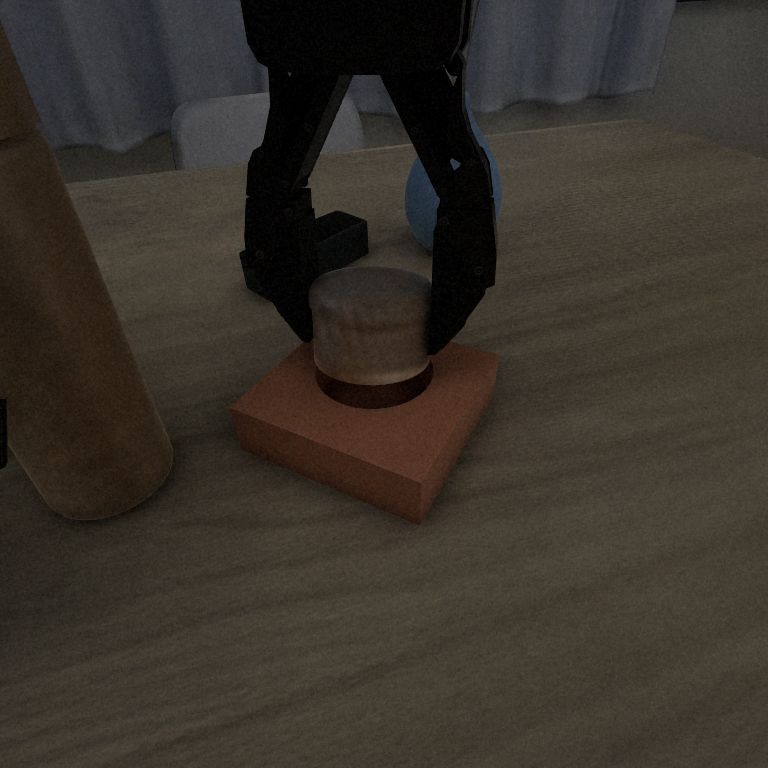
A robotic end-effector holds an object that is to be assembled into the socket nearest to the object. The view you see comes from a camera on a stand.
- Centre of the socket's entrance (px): [374, 369]
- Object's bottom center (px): [372, 357]
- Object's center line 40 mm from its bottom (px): [371, 289]
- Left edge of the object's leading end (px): [314, 358]
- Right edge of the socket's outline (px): [433, 366]
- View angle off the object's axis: 63°
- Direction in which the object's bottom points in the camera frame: [-0.01, 0.86, 0.51]
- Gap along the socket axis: 7.5 mm
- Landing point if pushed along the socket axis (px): [372, 368]
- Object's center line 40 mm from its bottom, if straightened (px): [369, 294]
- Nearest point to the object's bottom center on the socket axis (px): [373, 358]
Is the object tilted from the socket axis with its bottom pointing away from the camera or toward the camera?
Toward
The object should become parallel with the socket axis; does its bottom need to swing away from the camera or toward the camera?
Away
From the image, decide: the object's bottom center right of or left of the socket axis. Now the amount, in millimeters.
Left, 0.8 mm
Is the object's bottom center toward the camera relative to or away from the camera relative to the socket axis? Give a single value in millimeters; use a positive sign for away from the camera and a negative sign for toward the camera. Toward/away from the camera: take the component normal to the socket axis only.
1.2
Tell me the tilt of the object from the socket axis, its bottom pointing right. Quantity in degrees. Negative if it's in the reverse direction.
-2
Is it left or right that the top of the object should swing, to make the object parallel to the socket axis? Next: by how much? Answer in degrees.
Left, 2°
